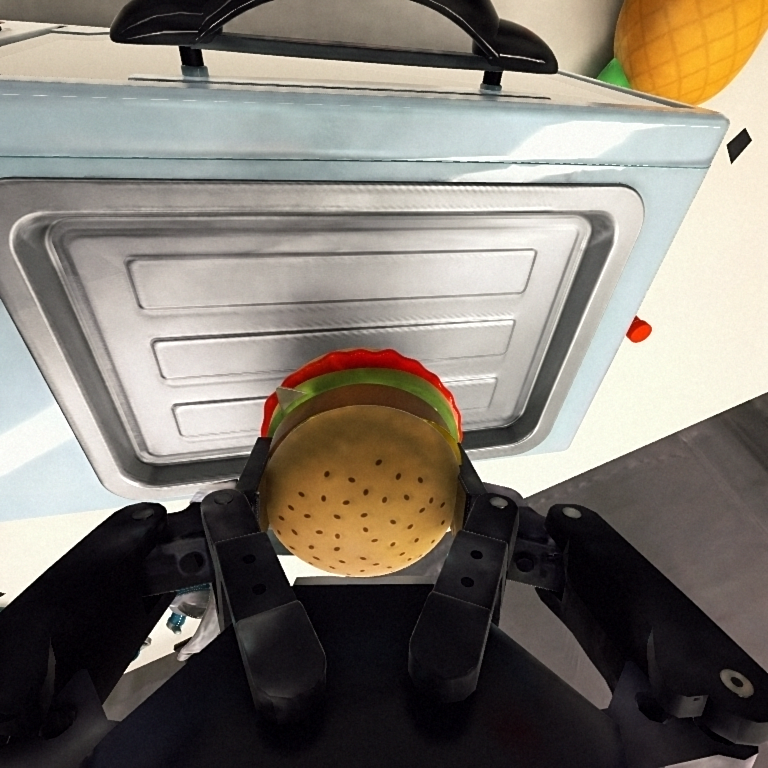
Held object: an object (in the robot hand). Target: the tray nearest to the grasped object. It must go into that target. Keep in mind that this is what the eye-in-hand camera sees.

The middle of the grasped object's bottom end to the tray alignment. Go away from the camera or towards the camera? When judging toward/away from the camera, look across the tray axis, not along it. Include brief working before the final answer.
Leading end at [359, 417], tray at [351, 364]
Gap along the axis ≈ 18.6 mm
Pushed straight in, it lands at [352, 388]
Its miss has a component of 23.6 px away from the camera
Scale that way ≈ 1.71 px/mm
Offset = 23.6 / 1.71 = 13.8 mm
Final answer: towards
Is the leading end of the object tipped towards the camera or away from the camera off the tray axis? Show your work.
If it were straight, the object would be seen about 47° from end-on
It's seen about 36° from end-on
Its rear end leans 47 - 36 = 11° towards the camera, so its leading end points away from the camera
Final answer: away
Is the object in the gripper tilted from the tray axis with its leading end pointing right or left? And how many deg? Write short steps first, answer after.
Leading end at [359, 417]
50 mm back along its center line: [360, 507]
If it were straight, that would be at [383, 522]
The difference has a component of 19.2 px left
At about 3.01 px/mm, that's 19.2 / 3.01 = 6.4 mm
Its rear end leans asin(6.4 / 50) = 7° that way, so its leading end points right
Final answer: right, 7 degrees
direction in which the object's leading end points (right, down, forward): [-0.05, -0.52, 0.85]
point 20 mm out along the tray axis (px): [358, 395]
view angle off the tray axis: 40 degrees
